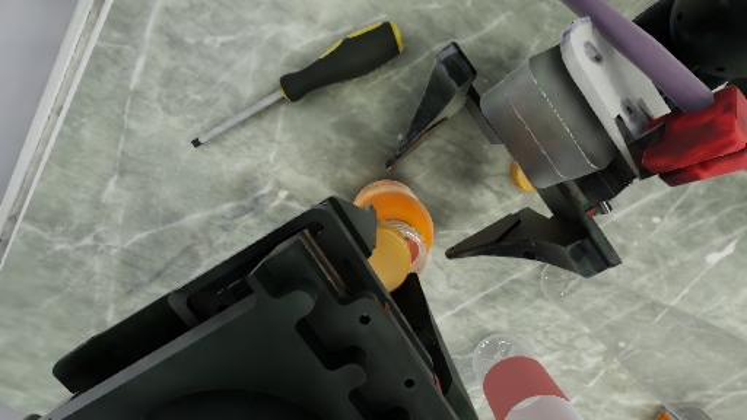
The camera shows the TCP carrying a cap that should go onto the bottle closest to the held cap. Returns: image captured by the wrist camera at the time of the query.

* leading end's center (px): [372, 253]
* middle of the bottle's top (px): [396, 260]
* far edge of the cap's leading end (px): [377, 286]
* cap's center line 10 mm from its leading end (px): [373, 260]
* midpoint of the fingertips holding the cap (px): [372, 252]
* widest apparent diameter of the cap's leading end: 72 px
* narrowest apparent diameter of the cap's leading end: 68 px
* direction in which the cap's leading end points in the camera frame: [-0.05, -0.20, 0.98]
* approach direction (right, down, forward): [-0.01, -0.23, 0.97]
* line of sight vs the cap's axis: 21°
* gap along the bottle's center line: 4.6 mm
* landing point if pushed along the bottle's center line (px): [372, 250]
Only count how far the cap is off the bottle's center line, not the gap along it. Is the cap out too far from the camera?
No
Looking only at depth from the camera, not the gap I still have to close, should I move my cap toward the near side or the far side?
Toward the far side.
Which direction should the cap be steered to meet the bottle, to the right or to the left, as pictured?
It should be steered to the right.
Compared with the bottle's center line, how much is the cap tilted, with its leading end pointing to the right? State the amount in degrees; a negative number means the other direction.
-2
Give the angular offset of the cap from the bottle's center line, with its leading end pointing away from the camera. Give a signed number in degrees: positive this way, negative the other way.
1
